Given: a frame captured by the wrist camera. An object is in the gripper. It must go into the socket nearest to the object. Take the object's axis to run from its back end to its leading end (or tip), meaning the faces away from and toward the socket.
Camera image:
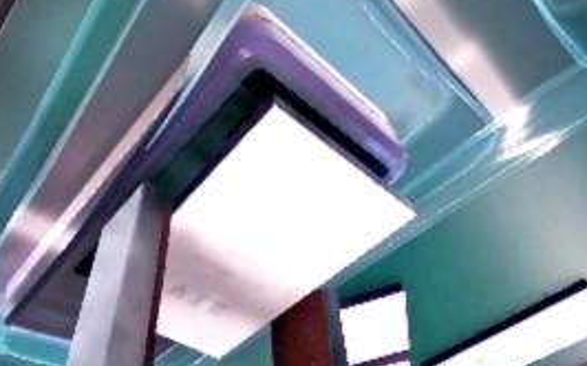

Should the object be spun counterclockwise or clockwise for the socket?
Clockwise
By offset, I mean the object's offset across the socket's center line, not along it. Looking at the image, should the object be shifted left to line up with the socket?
Yes
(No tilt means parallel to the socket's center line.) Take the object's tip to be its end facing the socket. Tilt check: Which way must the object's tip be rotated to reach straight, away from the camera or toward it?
The tip must be rotated 6° toward the camera.
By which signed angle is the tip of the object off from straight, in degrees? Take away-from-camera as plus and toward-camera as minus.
+6°
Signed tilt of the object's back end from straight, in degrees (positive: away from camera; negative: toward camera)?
-6°
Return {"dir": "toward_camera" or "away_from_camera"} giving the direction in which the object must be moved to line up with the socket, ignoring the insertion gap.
{"dir": "toward_camera"}
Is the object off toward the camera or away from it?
away
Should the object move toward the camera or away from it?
toward
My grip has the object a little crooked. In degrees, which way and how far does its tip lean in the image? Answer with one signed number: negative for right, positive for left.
-5°
